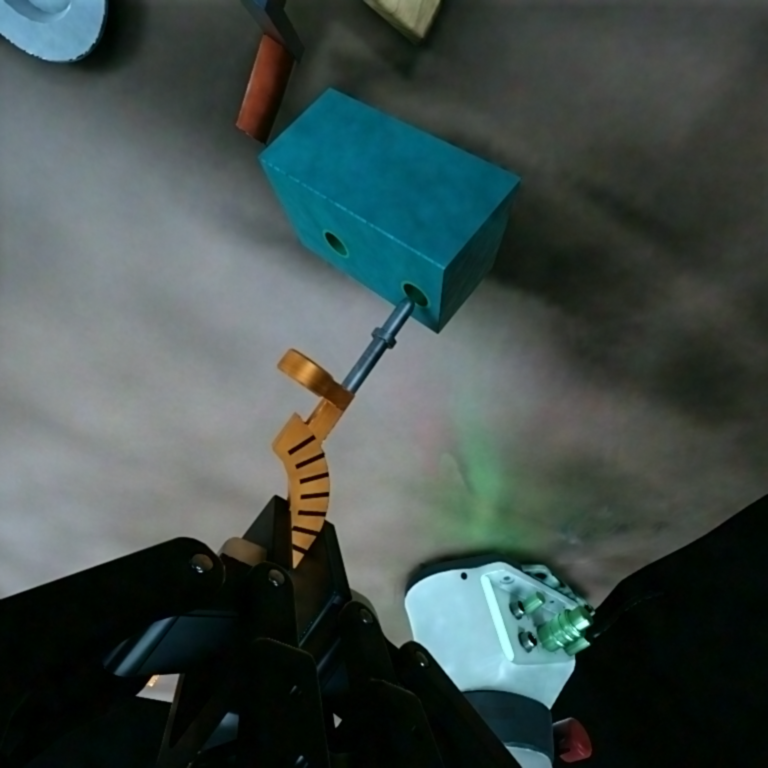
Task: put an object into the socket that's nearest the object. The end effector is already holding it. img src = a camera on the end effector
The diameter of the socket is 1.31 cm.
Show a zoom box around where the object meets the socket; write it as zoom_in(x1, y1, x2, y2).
zoom_in(340, 270, 460, 390)
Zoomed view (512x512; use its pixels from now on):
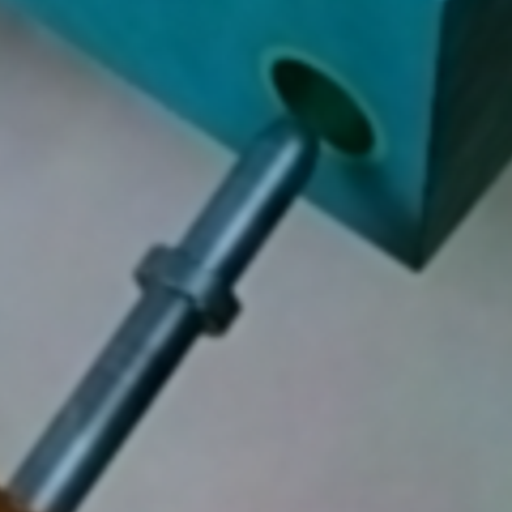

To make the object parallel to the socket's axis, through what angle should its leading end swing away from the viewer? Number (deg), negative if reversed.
0

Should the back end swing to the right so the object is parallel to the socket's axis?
no

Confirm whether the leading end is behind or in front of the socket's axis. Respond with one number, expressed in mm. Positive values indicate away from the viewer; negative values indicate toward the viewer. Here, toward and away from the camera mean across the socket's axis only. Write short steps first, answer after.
Leading end at (300, 131), socket at (322, 107)
Gap along the axis ≈ 3.4 mm
Pushed straight in, it lands at (321, 107)
Its miss has a component of 0.3 px away from the viewer
Scale that way ≈ 4.14 px/mm
Offset = 0.3 / 4.14 = 0.1 mm
=> +0.1

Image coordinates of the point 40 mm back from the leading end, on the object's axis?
(72, 454)

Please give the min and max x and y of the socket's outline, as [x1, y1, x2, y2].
[270, 57, 374, 154]

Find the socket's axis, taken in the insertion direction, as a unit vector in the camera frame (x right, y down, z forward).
[0.63, -0.76, 0.15]

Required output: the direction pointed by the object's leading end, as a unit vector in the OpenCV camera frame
[0.56, -0.81, 0.14]

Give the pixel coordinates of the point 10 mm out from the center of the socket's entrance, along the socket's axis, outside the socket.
(260, 179)

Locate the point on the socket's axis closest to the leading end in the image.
(301, 131)
